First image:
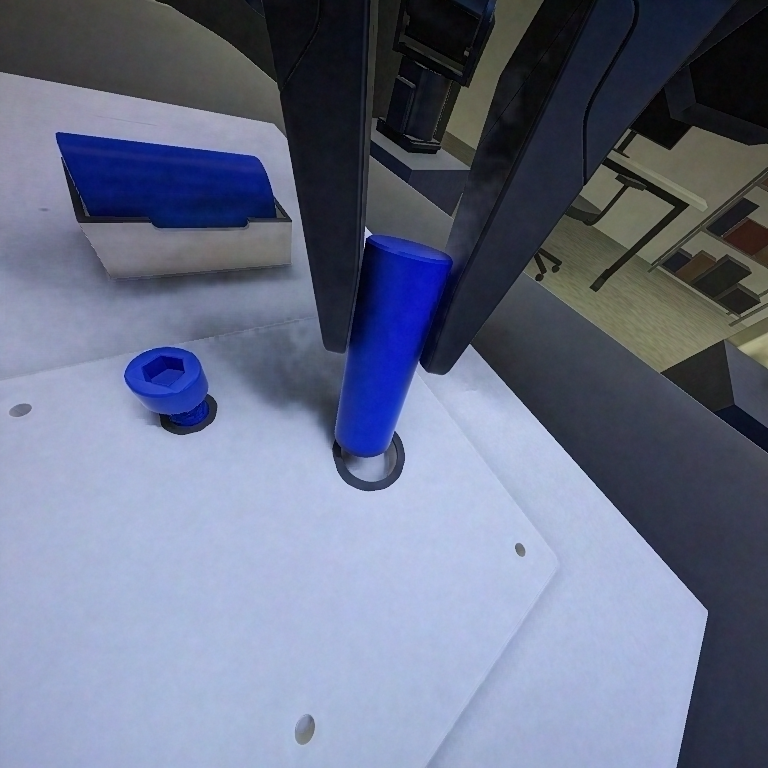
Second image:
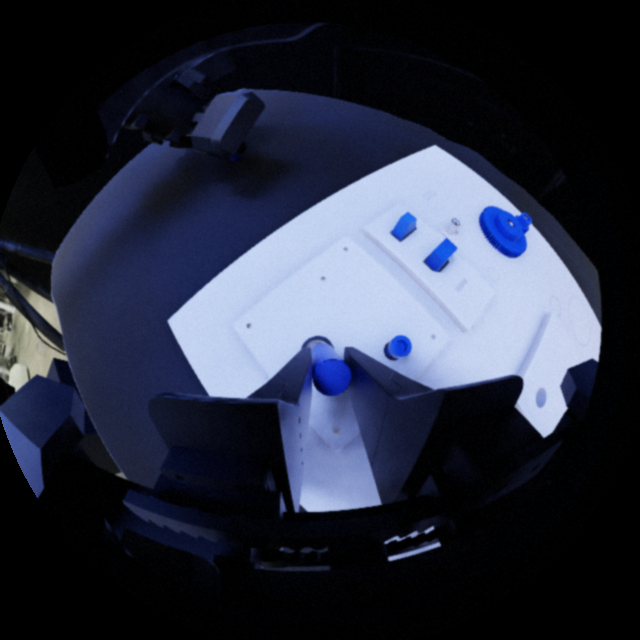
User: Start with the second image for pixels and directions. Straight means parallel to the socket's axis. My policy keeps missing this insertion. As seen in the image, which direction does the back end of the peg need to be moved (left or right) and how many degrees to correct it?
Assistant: Left, 6 degrees
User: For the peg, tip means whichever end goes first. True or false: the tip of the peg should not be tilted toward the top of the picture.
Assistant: True
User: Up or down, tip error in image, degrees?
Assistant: Up 18°
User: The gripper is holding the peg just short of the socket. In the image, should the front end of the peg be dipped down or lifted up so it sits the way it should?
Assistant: down
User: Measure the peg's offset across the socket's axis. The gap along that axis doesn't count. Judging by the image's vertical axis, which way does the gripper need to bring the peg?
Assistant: Up
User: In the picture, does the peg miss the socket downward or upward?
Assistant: It misses downward in the picture.
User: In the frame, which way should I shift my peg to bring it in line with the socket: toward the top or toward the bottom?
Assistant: top
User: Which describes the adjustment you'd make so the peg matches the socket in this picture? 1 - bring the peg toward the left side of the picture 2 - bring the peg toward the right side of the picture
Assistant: 1
